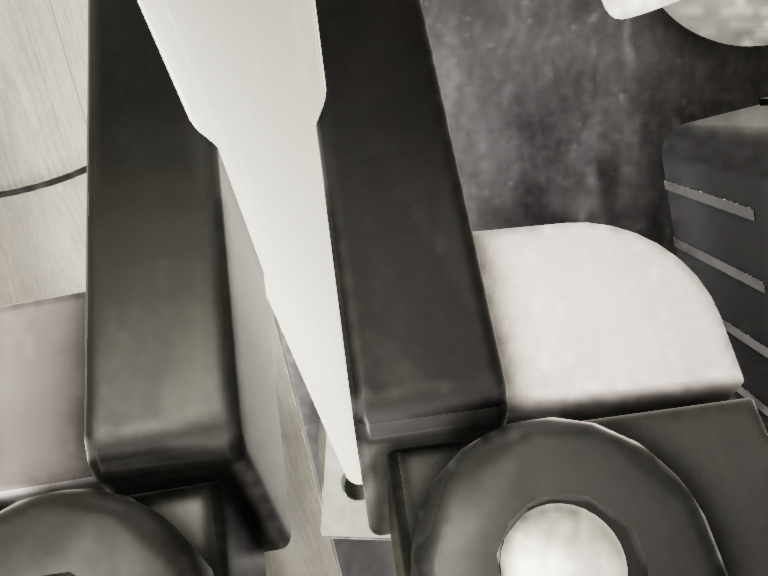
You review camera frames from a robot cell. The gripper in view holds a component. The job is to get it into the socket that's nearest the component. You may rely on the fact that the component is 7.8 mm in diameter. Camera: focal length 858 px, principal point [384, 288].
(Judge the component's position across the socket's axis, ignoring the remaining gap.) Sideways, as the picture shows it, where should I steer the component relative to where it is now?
Further left

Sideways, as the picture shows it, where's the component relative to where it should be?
Too far right

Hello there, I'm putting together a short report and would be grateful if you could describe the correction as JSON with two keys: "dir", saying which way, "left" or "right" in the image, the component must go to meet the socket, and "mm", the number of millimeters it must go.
{"dir": "left", "mm": 1.0}

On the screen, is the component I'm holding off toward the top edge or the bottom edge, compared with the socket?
top

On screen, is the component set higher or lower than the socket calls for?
higher

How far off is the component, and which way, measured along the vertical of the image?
2.1 mm toward the top
